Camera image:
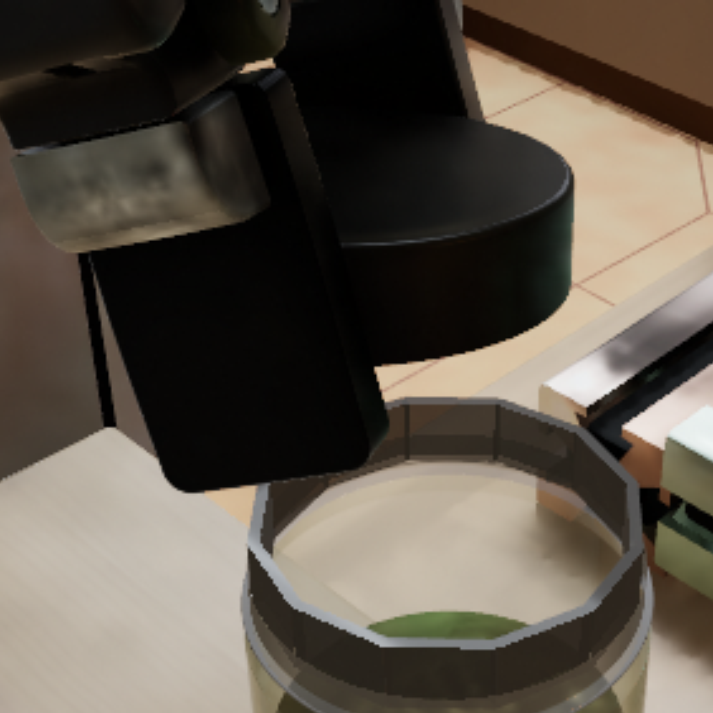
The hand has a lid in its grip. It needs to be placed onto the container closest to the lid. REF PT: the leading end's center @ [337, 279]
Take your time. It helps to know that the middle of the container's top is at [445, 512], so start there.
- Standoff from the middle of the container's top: 23.5 mm
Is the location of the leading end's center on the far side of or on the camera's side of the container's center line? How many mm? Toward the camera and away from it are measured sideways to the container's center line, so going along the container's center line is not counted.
Far side, 11.8 mm
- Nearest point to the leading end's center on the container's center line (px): [443, 338]
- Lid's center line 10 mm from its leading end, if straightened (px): [333, 198]
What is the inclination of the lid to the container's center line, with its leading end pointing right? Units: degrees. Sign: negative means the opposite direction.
-1.6
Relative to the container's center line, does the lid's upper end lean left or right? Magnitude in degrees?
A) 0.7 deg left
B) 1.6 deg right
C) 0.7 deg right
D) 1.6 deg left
B
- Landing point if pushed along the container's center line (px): [345, 450]
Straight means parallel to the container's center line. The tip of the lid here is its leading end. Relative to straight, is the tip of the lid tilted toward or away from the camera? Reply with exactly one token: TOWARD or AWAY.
TOWARD
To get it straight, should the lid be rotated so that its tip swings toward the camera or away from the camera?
Away from the camera
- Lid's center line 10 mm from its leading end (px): [336, 190]
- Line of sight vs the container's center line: 50.1 deg
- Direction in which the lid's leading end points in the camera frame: [-0.02, 0.90, 0.43]
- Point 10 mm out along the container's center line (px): [444, 441]
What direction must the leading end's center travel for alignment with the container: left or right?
Right
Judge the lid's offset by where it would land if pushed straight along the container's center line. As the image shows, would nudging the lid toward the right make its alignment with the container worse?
No
